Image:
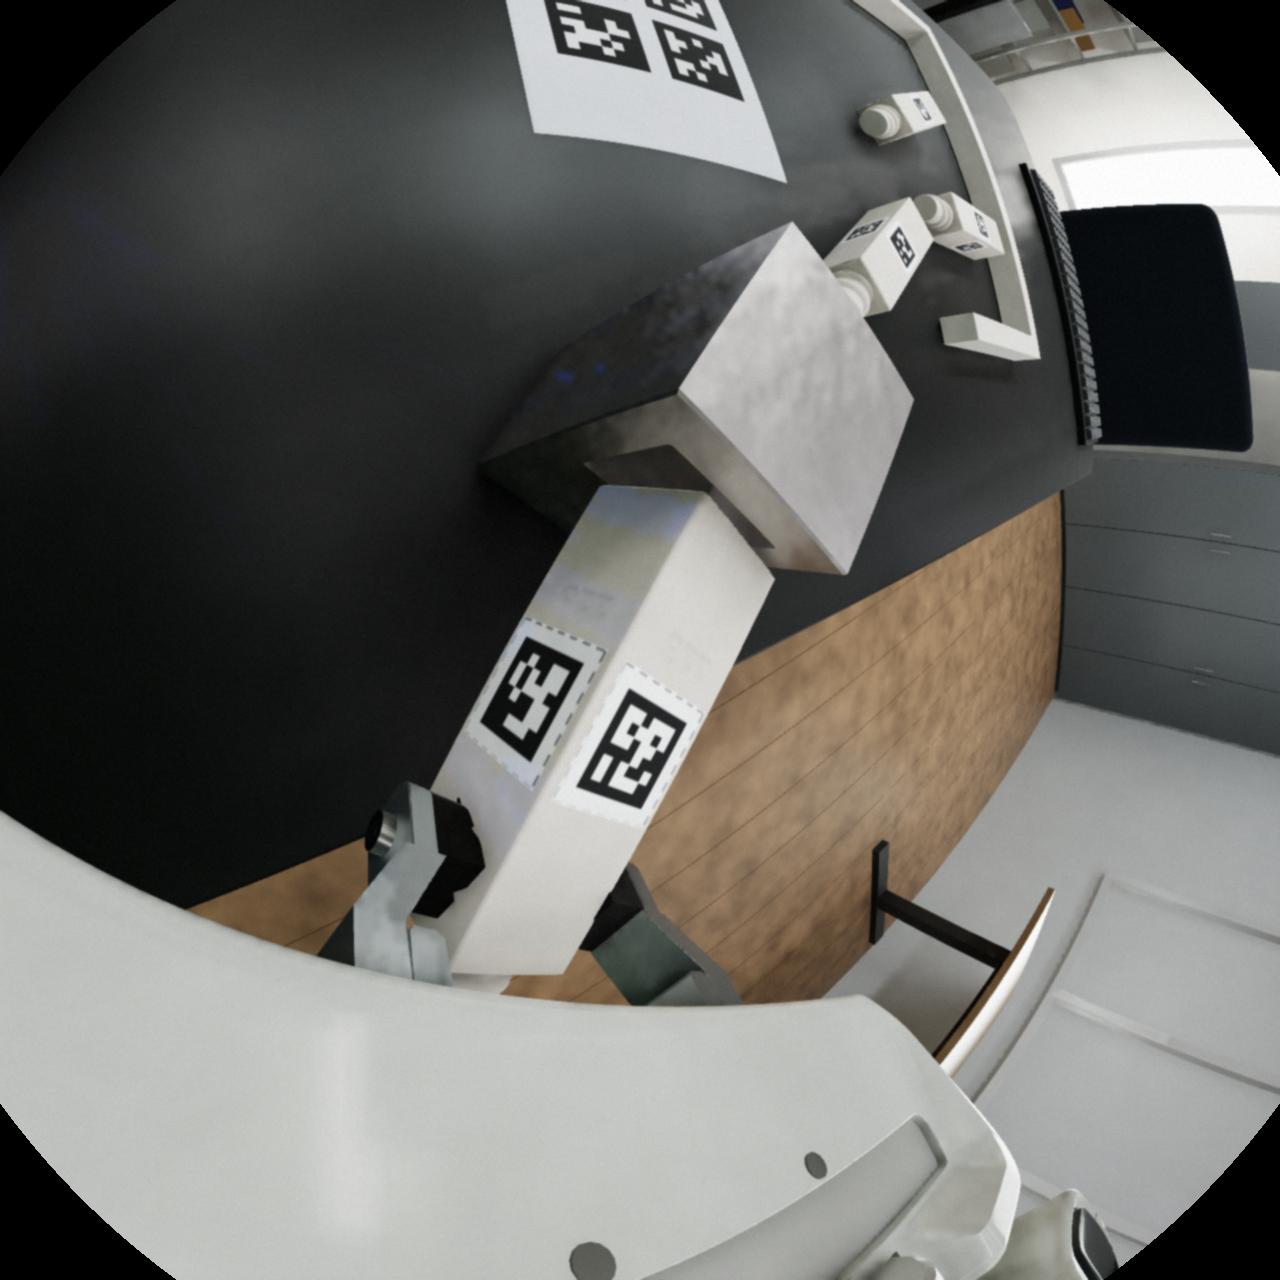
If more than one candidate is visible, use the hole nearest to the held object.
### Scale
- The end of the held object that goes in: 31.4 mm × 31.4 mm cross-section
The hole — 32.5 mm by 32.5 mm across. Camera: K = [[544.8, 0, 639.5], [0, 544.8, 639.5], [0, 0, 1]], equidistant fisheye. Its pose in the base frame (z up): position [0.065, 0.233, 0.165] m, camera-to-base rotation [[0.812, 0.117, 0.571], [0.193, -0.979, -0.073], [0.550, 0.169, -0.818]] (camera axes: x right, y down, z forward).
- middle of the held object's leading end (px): (688, 529)
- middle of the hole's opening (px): (675, 502)
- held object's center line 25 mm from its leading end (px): (634, 628)
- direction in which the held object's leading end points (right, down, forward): [0.47, -0.87, 0.14]
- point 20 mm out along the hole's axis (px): (630, 583)
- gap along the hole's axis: 1.6 mm
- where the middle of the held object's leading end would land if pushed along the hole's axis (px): (692, 523)
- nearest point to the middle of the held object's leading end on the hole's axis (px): (672, 508)
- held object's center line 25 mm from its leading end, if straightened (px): (634, 628)
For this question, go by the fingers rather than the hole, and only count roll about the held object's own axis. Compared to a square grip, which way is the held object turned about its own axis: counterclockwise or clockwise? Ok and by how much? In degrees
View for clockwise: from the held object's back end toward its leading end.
clockwise, 10 degrees
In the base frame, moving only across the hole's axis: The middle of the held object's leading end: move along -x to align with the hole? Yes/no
yes
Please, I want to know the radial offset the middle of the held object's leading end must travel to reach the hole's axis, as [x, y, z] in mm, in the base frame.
[-7.1, 2.7, 2.4]
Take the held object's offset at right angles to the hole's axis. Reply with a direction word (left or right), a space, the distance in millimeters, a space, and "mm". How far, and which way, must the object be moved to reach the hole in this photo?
left 5.2 mm
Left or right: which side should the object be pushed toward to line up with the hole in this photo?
left
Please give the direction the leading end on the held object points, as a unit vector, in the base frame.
[0.36, 0.93, -0.01]
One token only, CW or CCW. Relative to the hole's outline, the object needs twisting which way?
CCW
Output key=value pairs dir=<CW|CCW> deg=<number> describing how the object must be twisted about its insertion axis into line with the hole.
dir=CCW deg=11
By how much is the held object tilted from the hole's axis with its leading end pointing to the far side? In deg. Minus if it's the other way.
0
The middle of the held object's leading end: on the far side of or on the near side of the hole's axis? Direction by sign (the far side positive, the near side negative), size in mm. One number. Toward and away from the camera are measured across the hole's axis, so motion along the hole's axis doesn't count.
+6.1
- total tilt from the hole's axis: 0 degrees
